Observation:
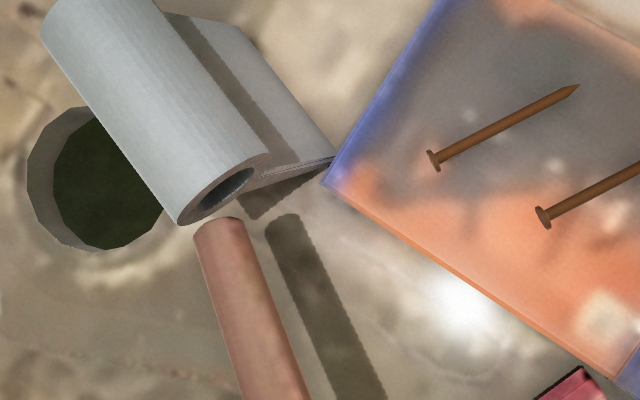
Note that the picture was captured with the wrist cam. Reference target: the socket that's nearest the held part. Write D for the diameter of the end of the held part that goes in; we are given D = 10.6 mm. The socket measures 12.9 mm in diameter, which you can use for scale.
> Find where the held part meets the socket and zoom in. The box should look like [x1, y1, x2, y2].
[50, 50, 400, 400]
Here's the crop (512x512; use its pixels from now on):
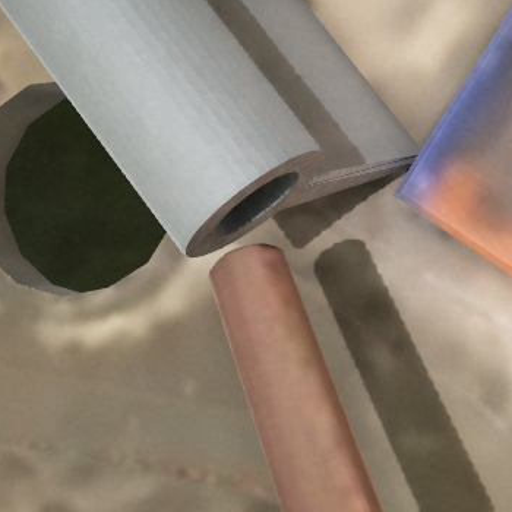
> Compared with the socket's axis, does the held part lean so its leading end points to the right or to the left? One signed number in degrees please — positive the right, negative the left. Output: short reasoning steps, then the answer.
Leading end at (244, 258)
20 mm back along its center line: (295, 405)
If it were straight, that would be at (340, 387)
The difference has a component of 45.4 px to the left
At about 8.46 px/mm, that's 45.4 / 8.46 = 5.4 mm
Its tail end leans asin(5.4 / 20) = 16° that way, so its leading end points to the right
=> 16
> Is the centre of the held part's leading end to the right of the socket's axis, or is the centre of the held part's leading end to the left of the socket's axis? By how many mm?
left, 5.3 mm
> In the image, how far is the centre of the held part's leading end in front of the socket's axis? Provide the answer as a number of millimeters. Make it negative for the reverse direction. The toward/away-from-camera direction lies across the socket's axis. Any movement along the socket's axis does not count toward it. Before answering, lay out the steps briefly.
Leading end at (244, 258), socket at (256, 204)
Gap along the axis ≈ 4.2 mm
Pushed straight in, it lands at (224, 232)
Its miss has a component of 3.3 px away from the viewer
Scale that way ≈ 1.84 px/mm
Offset = 3.3 / 1.84 = 1.8 mm
=> -1.8
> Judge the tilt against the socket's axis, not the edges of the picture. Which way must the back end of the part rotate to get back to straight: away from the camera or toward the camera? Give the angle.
Away from the camera, 14°
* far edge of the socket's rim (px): (263, 214)
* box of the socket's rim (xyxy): [214, 171, 298, 236]
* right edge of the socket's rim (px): (299, 173)
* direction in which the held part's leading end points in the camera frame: [-0.36, -0.85, 0.40]
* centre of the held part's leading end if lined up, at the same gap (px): (276, 231)
